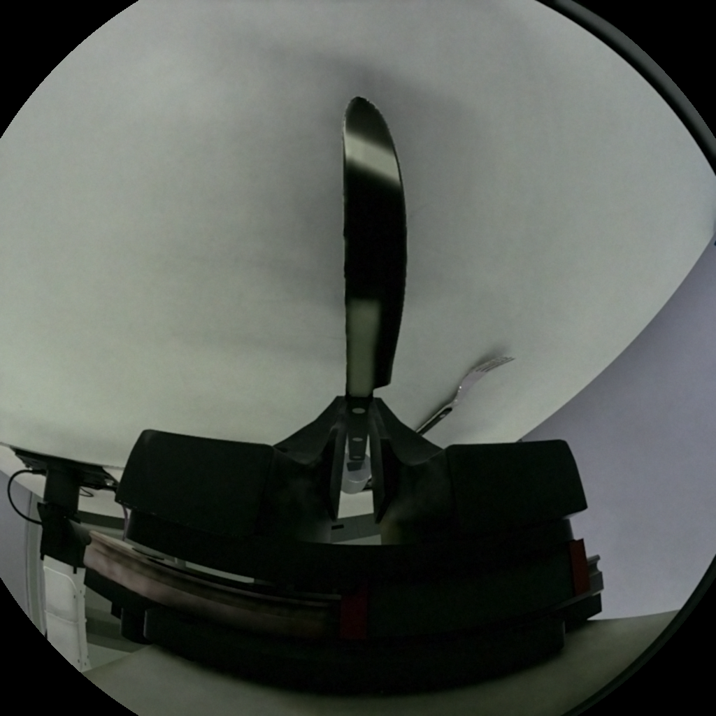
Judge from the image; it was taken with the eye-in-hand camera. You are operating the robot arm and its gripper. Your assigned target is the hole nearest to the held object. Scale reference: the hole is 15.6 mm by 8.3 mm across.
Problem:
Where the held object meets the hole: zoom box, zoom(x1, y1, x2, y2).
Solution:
zoom(300, 400, 400, 500)
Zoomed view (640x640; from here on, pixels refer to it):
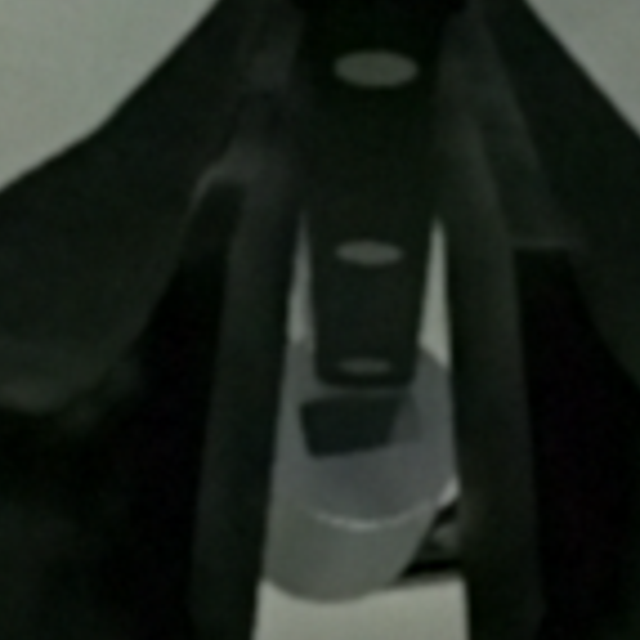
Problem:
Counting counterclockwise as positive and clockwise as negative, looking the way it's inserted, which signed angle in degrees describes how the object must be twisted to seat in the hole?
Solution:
13.5°
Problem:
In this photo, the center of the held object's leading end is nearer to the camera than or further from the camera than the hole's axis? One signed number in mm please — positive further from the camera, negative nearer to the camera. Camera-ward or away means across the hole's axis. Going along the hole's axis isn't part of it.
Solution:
6.1
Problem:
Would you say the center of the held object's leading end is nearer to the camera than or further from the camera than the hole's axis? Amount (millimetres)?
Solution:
6.1 mm further
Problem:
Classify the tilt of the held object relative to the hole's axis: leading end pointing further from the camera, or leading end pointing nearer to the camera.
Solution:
further
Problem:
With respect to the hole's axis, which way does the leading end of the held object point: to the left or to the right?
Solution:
right
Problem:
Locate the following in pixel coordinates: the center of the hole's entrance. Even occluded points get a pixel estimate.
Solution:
(360, 421)
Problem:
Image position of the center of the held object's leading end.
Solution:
(364, 371)
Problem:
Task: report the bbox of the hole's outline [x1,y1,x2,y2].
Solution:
[295, 383, 426, 460]
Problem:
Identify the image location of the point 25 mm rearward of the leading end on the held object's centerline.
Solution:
(367, 318)
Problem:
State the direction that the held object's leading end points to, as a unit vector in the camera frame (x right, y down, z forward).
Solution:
[-0.02, 0.56, 0.83]
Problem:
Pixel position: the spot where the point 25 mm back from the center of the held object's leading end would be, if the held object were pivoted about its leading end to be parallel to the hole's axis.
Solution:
(389, 298)
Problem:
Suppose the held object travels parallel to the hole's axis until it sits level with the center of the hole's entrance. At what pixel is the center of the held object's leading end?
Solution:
(362, 377)
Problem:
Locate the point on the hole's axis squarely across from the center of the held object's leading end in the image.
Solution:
(362, 416)
